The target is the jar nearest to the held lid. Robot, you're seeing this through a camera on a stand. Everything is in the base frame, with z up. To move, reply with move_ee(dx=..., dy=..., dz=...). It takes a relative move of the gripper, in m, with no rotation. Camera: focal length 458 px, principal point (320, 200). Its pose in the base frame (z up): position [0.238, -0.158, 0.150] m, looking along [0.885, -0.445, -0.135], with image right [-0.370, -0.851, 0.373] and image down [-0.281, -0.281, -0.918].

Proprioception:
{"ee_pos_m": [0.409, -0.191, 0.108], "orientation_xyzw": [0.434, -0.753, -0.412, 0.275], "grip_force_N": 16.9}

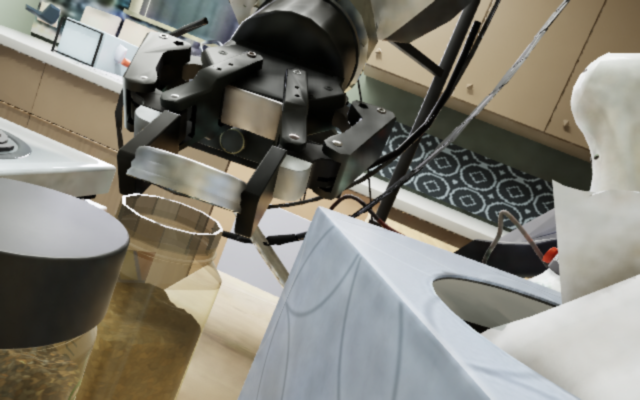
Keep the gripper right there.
move_ee(dx=0.000, dy=0.000, dz=0.000)
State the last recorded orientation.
[0.434, -0.753, -0.412, 0.275]
